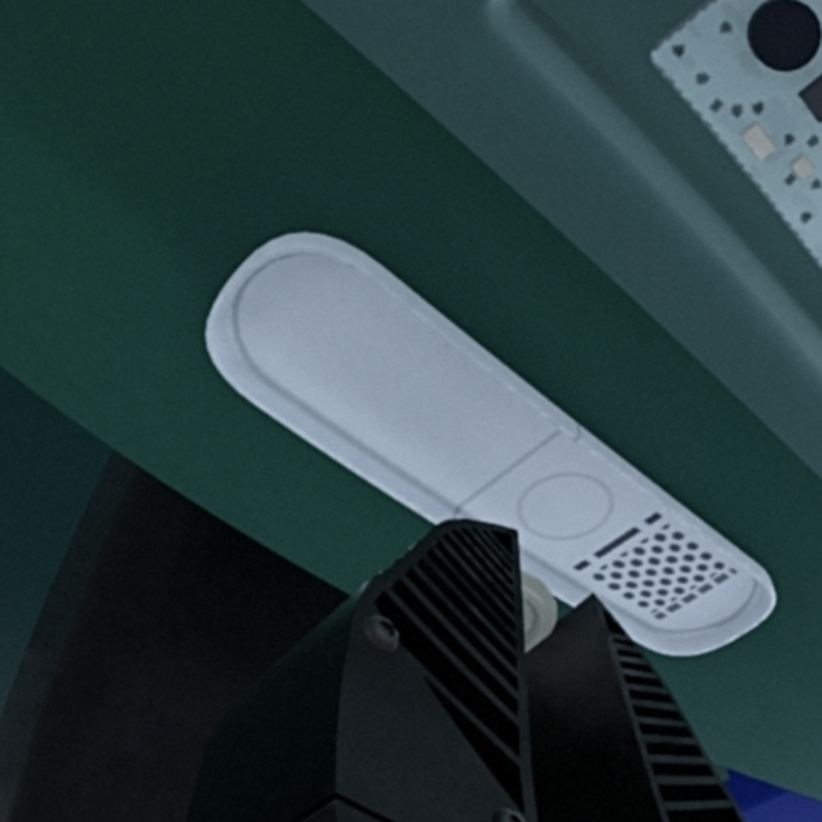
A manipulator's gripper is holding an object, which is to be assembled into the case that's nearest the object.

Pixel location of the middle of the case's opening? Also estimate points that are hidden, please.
(541, 508)

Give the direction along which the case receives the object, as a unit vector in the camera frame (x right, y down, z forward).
[-0.09, -0.55, 0.83]

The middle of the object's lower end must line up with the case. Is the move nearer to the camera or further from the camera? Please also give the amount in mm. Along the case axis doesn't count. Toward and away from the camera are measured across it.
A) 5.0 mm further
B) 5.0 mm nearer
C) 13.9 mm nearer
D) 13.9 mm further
D

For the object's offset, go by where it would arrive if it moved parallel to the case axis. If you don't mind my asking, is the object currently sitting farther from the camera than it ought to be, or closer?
closer

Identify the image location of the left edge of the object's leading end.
(440, 616)

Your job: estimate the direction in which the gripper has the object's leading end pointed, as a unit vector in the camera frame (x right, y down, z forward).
[-0.12, -0.33, 0.94]

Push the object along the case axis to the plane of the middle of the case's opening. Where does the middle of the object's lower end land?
(491, 462)

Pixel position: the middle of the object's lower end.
(498, 612)

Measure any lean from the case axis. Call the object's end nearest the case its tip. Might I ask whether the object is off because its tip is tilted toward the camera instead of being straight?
No

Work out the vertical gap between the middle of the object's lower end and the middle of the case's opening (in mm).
35.8
